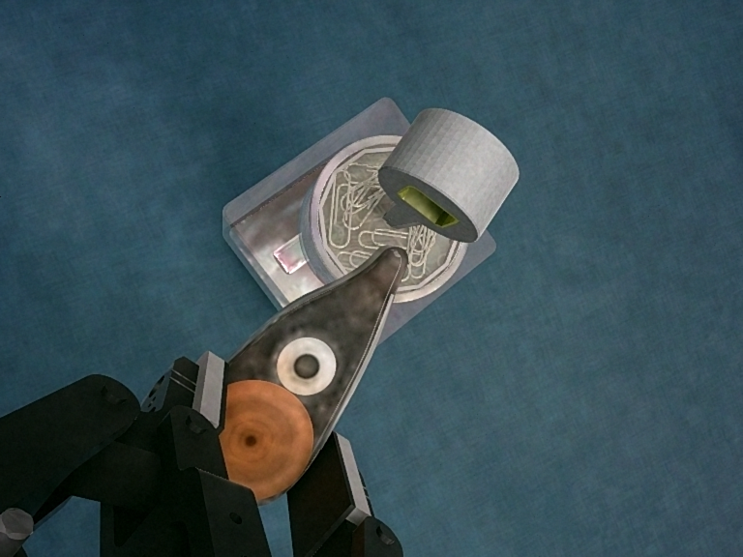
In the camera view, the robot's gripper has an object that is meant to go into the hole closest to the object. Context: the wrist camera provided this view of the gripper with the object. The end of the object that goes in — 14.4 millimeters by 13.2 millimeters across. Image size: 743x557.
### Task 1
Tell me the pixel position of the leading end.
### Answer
(400, 247)
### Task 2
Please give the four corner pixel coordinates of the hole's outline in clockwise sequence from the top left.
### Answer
(397, 194), (412, 185), (457, 220), (439, 226)
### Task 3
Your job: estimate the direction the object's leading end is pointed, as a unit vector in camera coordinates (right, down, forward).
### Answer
[0.62, -0.78, 0.03]
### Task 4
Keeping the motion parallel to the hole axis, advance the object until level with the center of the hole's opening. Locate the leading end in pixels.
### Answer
(426, 210)
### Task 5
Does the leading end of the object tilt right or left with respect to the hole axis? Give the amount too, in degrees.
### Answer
4 degrees right
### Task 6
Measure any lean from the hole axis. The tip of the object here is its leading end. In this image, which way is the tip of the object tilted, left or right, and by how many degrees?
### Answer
Right, 4 degrees
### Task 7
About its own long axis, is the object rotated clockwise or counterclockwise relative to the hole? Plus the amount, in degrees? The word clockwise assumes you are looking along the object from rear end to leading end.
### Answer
3 degrees clockwise
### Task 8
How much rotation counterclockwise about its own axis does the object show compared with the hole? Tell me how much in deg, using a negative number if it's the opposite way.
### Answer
-3
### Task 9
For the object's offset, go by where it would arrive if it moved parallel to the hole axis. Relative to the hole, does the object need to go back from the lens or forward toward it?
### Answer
Forward toward the lens, 2.2 mm.
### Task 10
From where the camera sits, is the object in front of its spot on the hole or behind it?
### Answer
behind
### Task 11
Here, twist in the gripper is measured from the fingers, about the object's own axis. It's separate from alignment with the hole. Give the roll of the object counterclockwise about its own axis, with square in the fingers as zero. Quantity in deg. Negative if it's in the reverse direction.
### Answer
8
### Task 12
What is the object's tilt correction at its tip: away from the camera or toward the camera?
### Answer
The tip needs 8° away from the camera.
